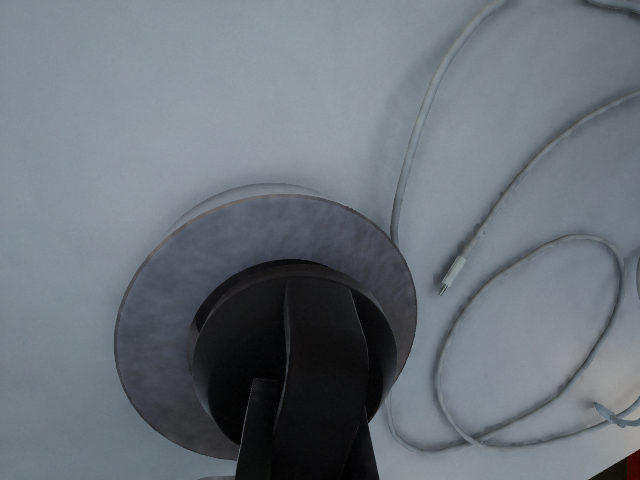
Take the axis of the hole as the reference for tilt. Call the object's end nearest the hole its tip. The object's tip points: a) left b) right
b
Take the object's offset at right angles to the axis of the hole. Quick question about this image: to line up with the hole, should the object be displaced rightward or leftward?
It should be displaced leftward.
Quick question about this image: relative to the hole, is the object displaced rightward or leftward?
It's displaced rightward.
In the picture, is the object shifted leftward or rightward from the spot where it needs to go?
It's shifted rightward.
